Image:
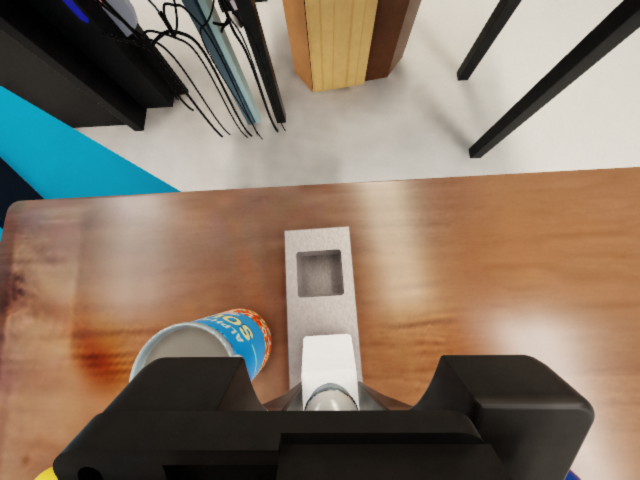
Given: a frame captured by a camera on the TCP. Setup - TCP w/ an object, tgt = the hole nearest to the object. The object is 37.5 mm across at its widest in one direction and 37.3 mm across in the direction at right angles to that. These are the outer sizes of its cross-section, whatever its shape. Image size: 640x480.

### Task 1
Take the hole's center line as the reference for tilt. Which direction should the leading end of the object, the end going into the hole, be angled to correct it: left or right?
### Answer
right
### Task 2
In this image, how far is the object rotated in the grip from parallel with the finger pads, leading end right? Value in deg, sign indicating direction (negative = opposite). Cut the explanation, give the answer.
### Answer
0
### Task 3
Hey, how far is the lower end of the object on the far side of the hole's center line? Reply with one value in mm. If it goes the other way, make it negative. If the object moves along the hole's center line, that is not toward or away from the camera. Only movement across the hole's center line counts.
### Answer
-9
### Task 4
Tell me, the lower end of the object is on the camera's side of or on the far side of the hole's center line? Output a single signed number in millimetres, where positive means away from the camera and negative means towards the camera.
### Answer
-9
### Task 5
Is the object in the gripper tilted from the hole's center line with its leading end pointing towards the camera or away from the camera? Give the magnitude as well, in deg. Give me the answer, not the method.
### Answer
4° towards
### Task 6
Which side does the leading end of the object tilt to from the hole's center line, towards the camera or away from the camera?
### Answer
Towards
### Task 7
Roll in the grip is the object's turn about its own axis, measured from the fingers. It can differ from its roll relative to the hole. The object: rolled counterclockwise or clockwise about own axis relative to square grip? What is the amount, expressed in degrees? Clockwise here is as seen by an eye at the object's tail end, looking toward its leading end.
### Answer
3° counterclockwise
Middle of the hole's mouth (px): (325, 370)
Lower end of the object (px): (328, 359)
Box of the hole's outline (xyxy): [299, 343, 352, 398]
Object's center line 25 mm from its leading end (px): (329, 375)
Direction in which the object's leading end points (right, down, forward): [0.02, 0.11, 0.99]
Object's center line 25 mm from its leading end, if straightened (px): (328, 372)
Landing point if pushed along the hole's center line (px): (328, 357)
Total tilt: 5°
